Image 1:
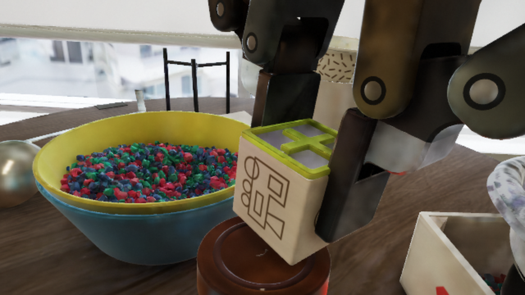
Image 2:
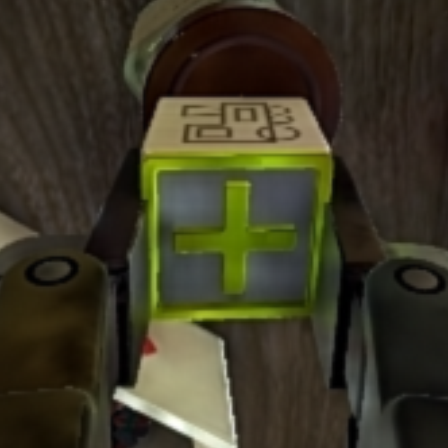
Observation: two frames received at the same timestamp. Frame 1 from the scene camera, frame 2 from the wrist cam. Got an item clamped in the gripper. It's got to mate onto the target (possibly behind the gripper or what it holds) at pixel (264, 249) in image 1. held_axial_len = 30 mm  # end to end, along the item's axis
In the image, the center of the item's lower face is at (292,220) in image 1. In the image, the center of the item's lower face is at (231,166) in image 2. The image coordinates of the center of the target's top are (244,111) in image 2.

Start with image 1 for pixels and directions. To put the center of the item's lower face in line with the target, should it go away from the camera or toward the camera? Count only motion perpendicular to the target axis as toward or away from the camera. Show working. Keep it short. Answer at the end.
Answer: Image 1: leading end at (292,220), target at (264,249)
Image 2: leading end at (231,166), target at (244,111)
Let g be the gap along the axis, d the offset away from image 1's camera, and s the offset to the right in image 1
s ≈ 8.4 mm
In image 1 it looks 9.8 mm out along the axis: 0.76 g + 0.65 d - 0.03 s = 9.8
In image 2 it looks 9.0 mm out along the axis: 0.32 g + 0.88 d + 0.34 s = 9.0
Solving: g = 10.5 mm, d = 3.2 mm
So: toward

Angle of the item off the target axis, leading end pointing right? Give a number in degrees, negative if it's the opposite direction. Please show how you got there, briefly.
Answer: Leading end at (292,220)
30 mm back along its center line: (309,139)
If it were straight, that would be at (301,136)
The difference has a component of 7.9 px right
At about 3.45 px/mm, that's 7.9 / 3.45 = 2.3 mm
Its tail end leans asin(2.3 / 30) = 4° that way, so its leading end points left
So: -4

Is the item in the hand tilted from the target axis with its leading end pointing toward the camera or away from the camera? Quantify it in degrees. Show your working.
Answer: If it were straight, the item would be seen about 55° from end-on
It's seen about 51° from end-on
Its tail end leans 55 - 51 = 4° toward the camera, so its leading end points away from the camera
So: 4 deg away
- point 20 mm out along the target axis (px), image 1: (268,198)
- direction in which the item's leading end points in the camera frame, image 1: [-0.12, 0.88, 0.46]
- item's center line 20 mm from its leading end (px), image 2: (233,212)
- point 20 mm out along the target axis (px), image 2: (258,144)
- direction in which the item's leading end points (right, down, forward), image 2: [-0.04, -0.31, 0.95]
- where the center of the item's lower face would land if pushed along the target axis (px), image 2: (226,147)
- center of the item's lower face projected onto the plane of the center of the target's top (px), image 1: (289,245)
